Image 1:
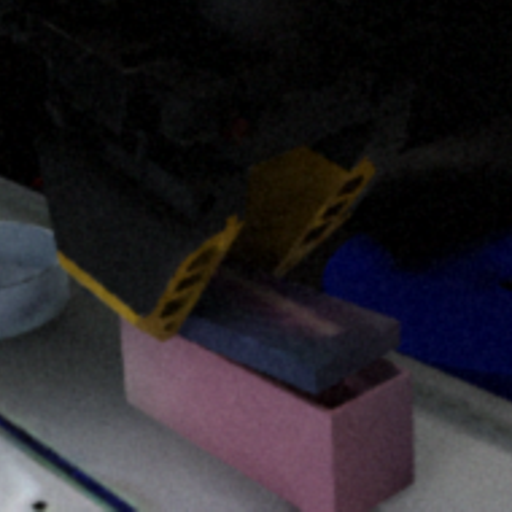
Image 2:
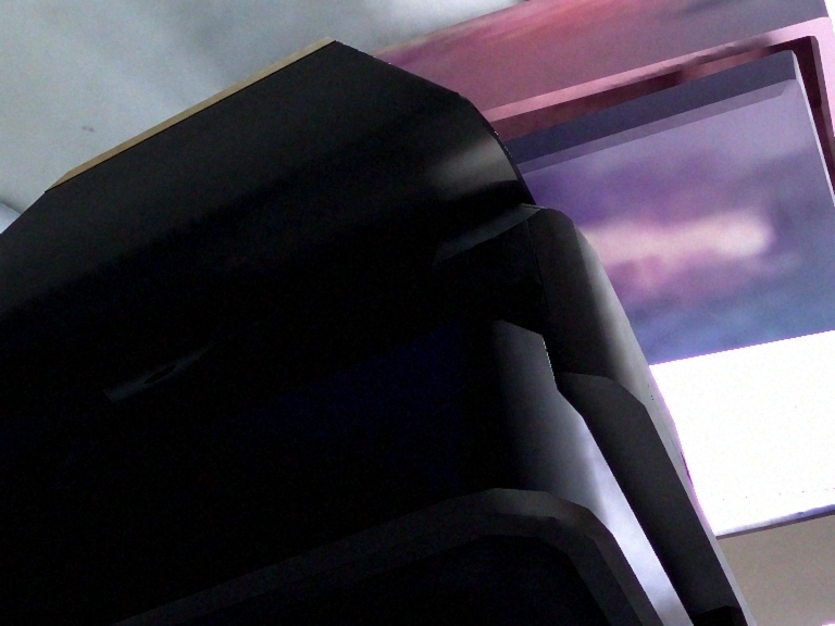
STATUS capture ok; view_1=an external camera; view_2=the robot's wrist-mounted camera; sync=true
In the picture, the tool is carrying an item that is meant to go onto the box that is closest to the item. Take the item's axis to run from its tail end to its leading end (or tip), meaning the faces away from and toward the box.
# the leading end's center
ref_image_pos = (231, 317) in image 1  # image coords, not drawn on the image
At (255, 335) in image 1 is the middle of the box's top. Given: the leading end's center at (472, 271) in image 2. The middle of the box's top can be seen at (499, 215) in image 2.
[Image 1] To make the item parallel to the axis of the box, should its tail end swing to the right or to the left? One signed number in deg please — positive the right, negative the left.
1
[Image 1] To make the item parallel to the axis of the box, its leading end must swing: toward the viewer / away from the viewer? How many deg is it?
away, 1°
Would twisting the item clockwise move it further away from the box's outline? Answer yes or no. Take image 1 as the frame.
No
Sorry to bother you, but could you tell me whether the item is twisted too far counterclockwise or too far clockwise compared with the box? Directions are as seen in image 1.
Counterclockwise
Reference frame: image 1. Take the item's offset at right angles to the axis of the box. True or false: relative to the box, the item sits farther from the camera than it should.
True
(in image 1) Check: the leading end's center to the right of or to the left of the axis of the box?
left
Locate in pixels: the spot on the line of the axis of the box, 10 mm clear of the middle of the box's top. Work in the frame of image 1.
(253, 304)
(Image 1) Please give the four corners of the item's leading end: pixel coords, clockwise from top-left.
(81, 292), (165, 255), (401, 344), (316, 395)
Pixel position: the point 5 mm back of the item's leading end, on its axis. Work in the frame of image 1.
(230, 301)
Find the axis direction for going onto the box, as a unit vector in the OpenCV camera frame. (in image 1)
[0.07, 0.97, 0.25]
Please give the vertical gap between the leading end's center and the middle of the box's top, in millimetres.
5.8 mm
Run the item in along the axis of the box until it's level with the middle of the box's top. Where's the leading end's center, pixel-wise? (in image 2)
(479, 247)
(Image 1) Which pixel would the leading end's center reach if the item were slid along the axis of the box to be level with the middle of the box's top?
(232, 334)
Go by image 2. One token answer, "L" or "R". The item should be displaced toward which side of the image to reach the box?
R
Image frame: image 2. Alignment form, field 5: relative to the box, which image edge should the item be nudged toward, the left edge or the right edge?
Right edge
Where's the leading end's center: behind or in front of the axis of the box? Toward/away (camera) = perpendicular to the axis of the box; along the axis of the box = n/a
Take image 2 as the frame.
behind
